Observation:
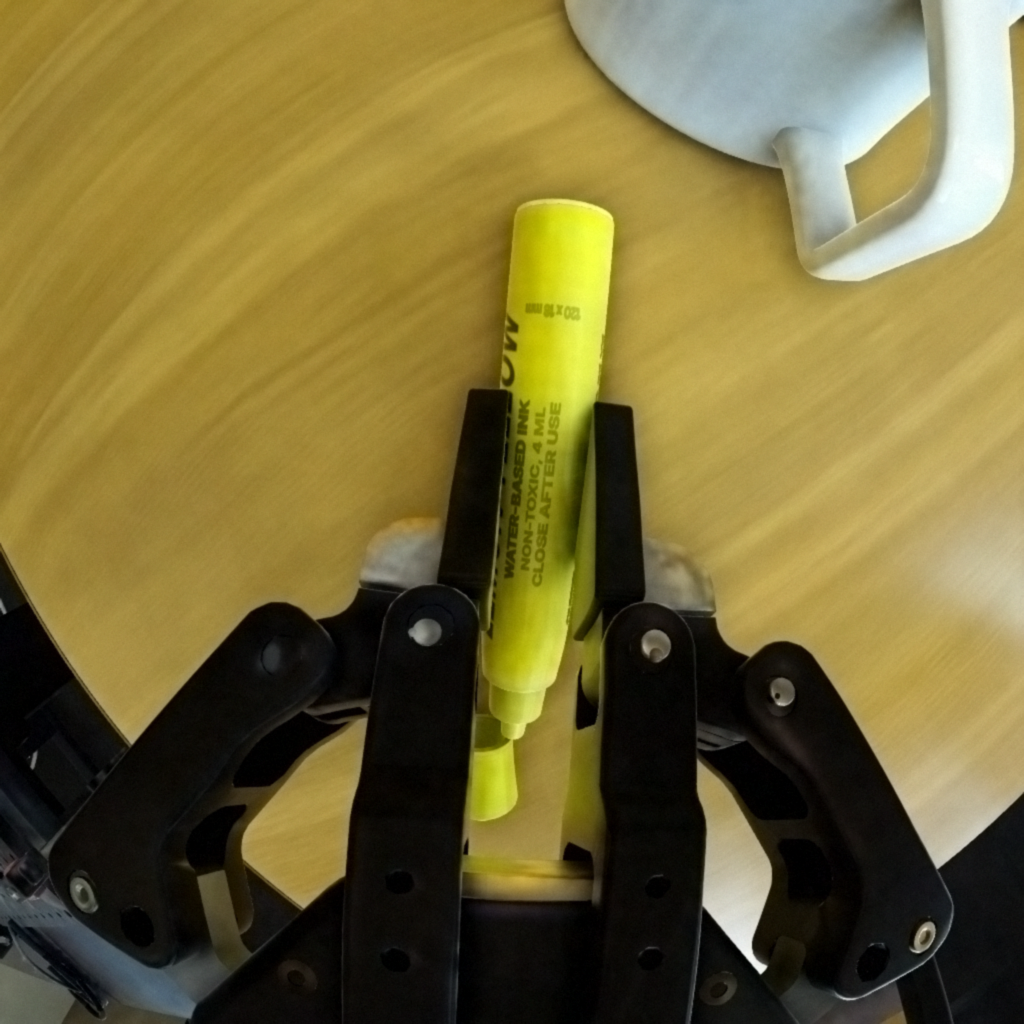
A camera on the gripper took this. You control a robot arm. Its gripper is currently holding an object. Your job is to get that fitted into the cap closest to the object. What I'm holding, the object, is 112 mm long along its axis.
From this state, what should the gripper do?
Swing the object's tail end 4° left and 2° farther from the camera, pivoting on its leading end. Move the object 7 mm left and 4 mm farther from the camera. Then slide it straight in.

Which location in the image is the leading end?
(511, 738)

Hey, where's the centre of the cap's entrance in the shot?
(480, 731)

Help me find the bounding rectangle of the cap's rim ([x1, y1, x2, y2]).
[453, 716, 506, 748]

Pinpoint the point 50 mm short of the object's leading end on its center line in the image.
(534, 536)

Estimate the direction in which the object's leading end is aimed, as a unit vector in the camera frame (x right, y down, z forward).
[-0.09, 0.96, 0.26]

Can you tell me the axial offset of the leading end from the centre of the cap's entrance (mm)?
1 mm

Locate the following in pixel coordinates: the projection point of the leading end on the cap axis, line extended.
(480, 729)

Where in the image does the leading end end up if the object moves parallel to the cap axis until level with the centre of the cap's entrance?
(511, 740)

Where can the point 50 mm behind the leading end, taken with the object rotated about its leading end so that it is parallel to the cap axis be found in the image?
(514, 532)
